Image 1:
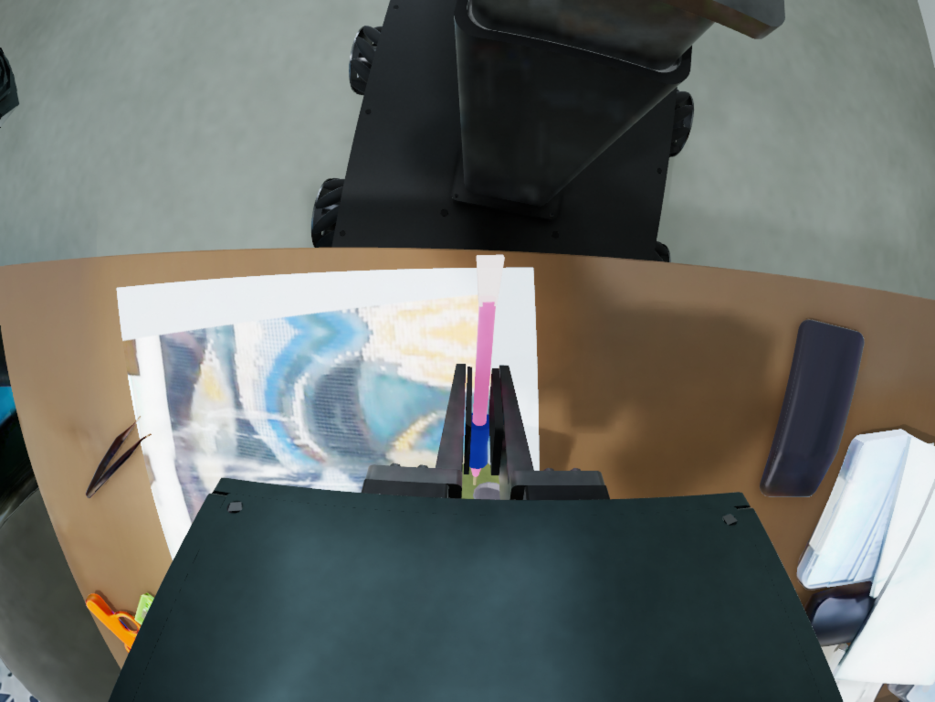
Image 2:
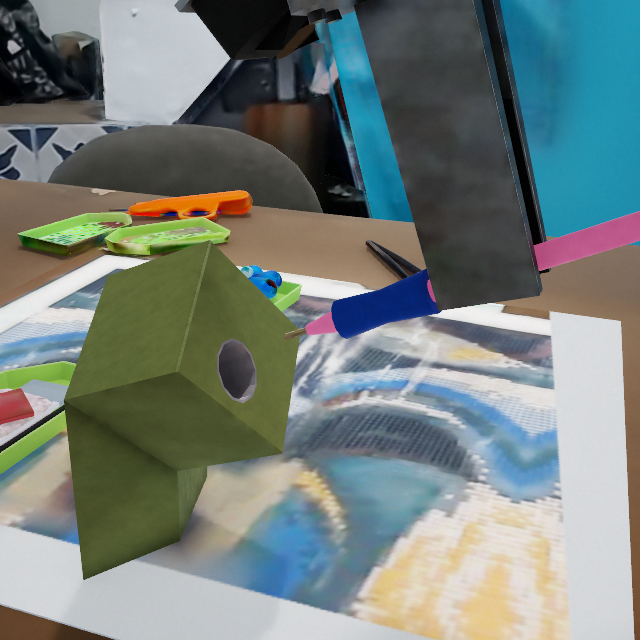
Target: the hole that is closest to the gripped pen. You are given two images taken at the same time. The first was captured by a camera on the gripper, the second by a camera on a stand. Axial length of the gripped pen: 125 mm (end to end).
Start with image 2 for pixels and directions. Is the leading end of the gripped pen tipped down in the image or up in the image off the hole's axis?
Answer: Down
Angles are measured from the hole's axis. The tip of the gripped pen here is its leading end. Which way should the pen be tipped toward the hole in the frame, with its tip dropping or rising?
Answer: rising
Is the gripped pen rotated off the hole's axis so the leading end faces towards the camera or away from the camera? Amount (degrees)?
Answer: 1° away
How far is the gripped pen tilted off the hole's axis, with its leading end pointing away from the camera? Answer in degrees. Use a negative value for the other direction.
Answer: 1
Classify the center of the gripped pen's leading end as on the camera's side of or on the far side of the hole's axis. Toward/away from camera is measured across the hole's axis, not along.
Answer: Far side
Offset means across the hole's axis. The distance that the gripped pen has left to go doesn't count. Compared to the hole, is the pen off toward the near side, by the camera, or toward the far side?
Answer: Toward the far side, 8 mm.
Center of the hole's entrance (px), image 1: [490, 494]
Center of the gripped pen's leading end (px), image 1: [474, 483]
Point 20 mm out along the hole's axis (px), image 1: [492, 470]
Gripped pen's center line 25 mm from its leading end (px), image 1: [477, 452]
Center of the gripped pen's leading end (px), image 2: [285, 337]
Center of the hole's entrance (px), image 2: [237, 370]
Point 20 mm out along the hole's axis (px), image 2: [296, 356]
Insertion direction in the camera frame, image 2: [-0.85, 0.22, 0.47]
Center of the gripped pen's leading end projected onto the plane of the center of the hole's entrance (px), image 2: [247, 346]
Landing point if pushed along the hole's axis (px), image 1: [473, 499]
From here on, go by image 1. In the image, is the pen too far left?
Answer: Yes
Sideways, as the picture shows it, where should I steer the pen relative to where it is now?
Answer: Further right
